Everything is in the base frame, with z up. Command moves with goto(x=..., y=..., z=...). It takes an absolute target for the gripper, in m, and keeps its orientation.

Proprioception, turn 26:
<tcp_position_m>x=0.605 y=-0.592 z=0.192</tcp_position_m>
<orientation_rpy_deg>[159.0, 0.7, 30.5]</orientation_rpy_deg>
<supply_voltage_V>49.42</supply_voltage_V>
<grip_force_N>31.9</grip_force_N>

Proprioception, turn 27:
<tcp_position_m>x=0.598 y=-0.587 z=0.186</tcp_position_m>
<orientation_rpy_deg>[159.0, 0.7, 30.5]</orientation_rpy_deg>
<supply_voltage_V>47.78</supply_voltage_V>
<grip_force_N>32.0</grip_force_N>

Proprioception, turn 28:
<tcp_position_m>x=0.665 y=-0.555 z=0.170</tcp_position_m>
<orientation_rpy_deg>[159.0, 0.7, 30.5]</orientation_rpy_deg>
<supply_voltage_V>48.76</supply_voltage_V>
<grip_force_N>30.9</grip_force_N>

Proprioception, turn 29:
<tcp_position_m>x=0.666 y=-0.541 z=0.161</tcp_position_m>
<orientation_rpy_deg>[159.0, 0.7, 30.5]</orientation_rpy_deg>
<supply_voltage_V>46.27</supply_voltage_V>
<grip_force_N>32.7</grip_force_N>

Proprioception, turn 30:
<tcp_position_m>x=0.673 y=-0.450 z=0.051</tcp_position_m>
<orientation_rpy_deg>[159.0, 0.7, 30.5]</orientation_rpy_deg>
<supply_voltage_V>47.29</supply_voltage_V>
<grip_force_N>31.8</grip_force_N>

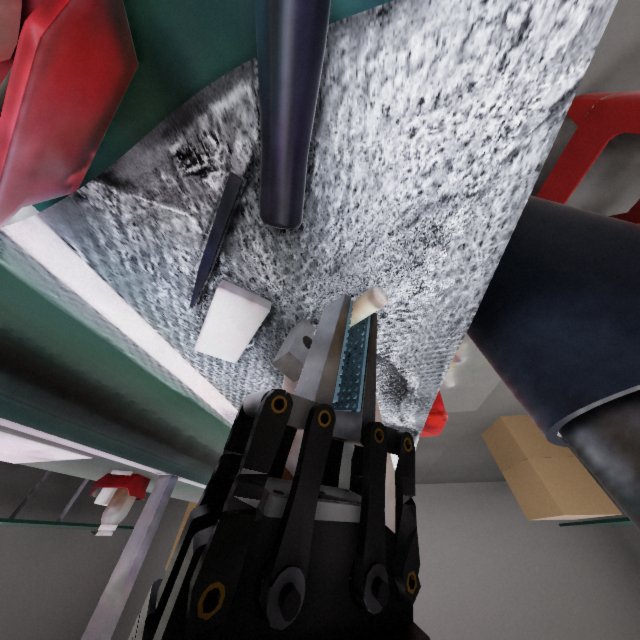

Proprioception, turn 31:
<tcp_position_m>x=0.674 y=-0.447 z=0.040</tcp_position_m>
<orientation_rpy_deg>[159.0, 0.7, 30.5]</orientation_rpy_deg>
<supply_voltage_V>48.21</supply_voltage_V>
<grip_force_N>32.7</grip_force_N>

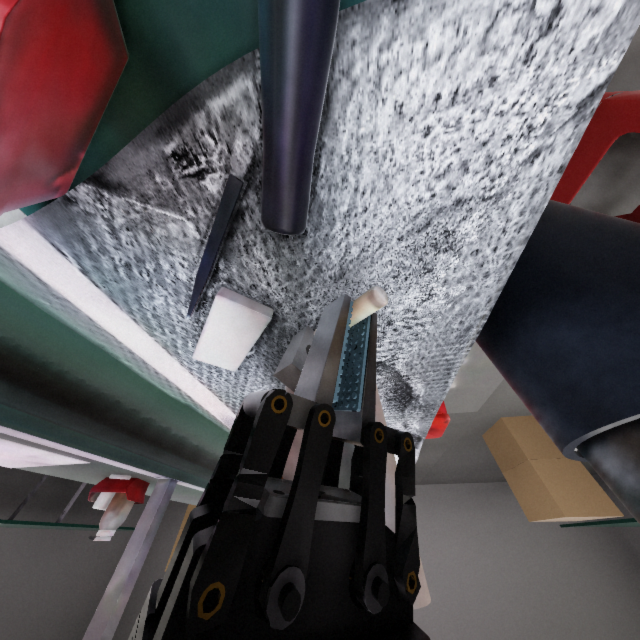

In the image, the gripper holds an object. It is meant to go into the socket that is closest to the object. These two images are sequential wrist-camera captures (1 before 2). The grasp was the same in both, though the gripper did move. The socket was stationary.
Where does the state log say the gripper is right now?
x=0.674 y=-0.447 z=0.040
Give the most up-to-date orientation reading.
[159.0, 0.7, 30.5]
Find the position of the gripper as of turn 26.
x=0.605 y=-0.592 z=0.192
